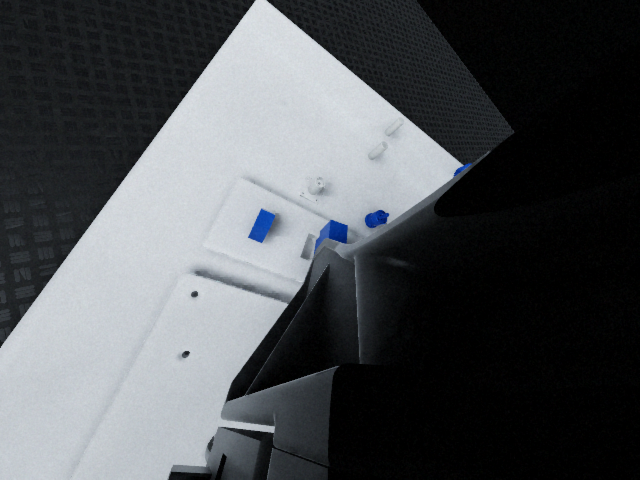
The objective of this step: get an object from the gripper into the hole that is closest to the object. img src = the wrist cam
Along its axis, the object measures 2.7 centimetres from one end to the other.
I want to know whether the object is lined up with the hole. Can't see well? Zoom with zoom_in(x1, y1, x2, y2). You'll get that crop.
zoom_in(270, 210, 370, 310)
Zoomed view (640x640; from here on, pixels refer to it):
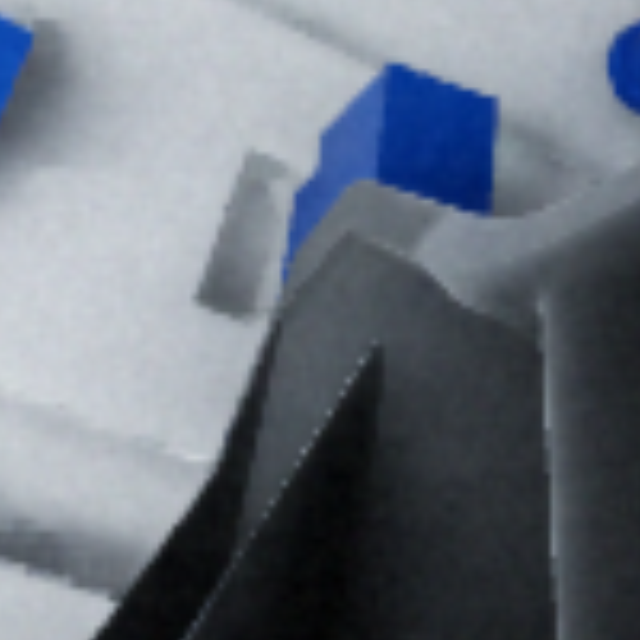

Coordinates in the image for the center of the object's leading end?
(319, 271)

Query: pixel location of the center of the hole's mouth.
(262, 240)

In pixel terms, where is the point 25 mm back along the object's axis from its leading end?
(426, 185)

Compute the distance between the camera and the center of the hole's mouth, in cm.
13.6 cm

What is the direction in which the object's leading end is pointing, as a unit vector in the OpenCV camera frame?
[-0.39, 0.37, 0.84]

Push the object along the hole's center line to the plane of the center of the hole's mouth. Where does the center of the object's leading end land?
(301, 275)

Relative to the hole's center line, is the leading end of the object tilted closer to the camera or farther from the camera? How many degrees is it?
closer, 4 deg

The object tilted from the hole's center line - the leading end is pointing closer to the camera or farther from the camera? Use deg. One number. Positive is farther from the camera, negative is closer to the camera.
-4

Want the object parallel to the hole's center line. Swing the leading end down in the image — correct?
no

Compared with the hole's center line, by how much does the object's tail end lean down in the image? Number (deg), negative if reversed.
-13

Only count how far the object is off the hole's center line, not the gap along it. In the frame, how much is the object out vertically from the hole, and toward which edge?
5.0 mm, toward the bottom edge

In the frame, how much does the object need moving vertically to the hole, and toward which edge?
5.0 mm, toward the top edge

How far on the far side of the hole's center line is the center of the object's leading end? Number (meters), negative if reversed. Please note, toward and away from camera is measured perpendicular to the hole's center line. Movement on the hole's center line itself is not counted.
+0.0034

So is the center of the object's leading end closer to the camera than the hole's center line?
no

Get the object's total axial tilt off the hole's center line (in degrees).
13 deg
